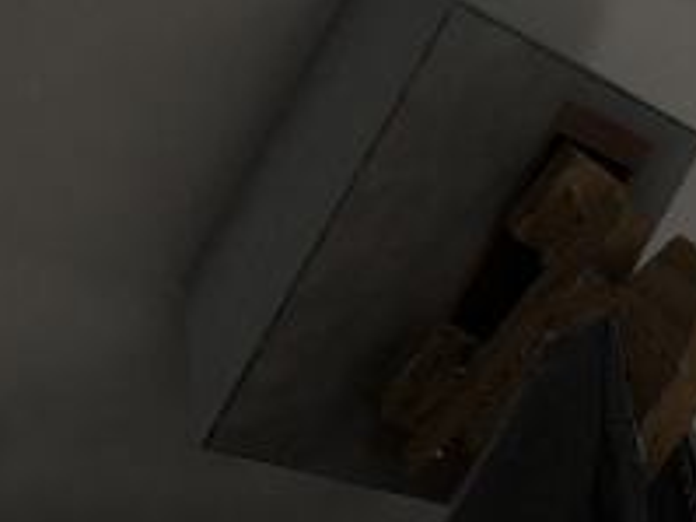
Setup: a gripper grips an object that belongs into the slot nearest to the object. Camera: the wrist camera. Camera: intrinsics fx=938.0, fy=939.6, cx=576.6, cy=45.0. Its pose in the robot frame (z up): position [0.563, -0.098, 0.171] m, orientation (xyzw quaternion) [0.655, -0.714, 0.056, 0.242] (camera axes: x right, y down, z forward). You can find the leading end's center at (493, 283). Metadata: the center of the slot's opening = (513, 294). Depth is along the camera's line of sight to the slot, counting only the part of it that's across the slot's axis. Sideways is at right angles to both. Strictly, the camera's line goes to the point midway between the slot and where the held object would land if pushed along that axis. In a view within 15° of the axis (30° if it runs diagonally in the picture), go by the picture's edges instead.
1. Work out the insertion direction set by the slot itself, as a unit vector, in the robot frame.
[0.00, 0.00, -1.00]
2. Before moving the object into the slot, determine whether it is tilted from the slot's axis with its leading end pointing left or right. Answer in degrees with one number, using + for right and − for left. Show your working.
Leading end at (493, 283)
10 mm back along its center line: (515, 319)
If it were straight, that would be at (518, 317)
The difference has a component of 3.1 px left
At about 7.53 px/mm, that's 3.1 / 7.53 = 0.4 mm
Its back end leans asin(0.4 / 10) = 2° that way, so its leading end points right
Answer: 2
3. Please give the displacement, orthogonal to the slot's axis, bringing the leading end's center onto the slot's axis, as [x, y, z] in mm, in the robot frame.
[-4.7, -4.3, 0.0]
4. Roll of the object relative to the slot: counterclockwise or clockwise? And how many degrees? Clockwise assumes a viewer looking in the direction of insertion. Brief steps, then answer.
Across its leading end, its midline runs from (393, 409) to (591, 159)
Matched to the slot, that would run from (413, 417) to (573, 148)
So it's rolled about 9° clockwise
Answer: 9 degrees clockwise
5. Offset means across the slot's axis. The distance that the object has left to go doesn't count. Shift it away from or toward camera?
Away
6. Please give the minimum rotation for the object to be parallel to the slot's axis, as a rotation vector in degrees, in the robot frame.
[2, 1, 0]
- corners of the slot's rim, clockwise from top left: (556, 131), (631, 169), (473, 449), (389, 426)
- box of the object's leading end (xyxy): [363, 140, 616, 423]
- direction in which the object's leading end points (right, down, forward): [-0.39, -0.26, 0.88]
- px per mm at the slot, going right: 6.7
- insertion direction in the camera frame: [-0.42, -0.24, 0.88]
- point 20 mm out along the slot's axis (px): (567, 364)
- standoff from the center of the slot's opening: 3.4 mm
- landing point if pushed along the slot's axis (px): (485, 272)
